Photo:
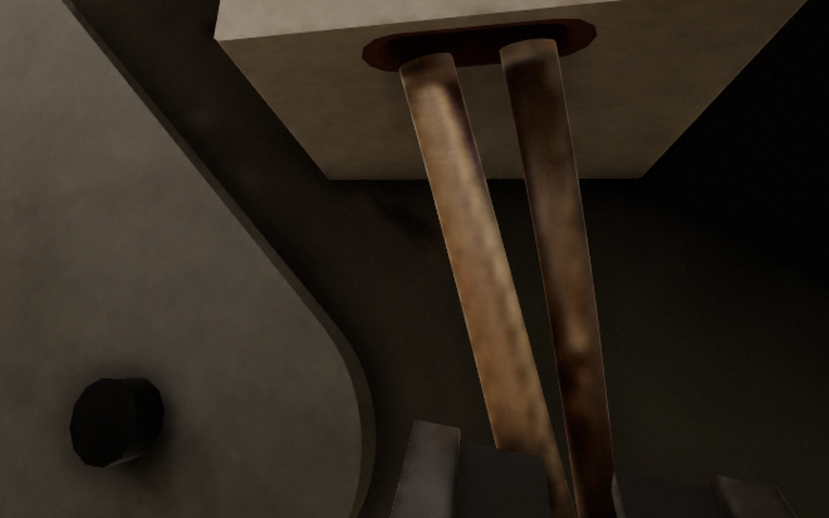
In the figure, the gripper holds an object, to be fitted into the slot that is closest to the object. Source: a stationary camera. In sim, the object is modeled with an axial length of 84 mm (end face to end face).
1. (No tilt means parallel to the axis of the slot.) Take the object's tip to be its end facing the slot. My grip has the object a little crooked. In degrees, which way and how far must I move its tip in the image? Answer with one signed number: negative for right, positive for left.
-8°

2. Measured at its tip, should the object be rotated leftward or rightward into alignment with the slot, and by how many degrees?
Rightward, 8°
